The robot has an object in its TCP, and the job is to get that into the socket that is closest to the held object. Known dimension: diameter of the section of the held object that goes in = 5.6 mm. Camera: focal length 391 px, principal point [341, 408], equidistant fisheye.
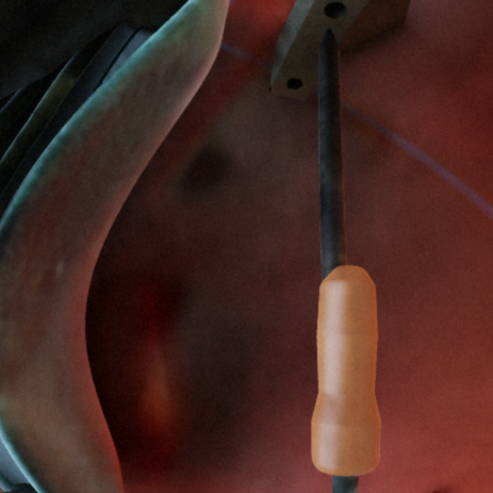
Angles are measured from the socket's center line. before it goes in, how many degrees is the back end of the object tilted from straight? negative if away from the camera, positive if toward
-8°

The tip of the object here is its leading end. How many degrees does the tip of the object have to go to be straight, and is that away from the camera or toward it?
8°, away from the camera

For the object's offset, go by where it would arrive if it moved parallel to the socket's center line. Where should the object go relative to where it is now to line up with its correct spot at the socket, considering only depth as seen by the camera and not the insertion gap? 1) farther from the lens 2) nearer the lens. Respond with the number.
2
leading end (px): [328, 30]
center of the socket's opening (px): [335, 10]
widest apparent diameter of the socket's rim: 23 px
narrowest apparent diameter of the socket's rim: 16 px
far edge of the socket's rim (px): [335, 18]
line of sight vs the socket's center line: 31°
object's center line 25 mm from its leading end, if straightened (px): [328, 80]
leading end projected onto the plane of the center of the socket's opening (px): [328, 25]
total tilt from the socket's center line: 8°
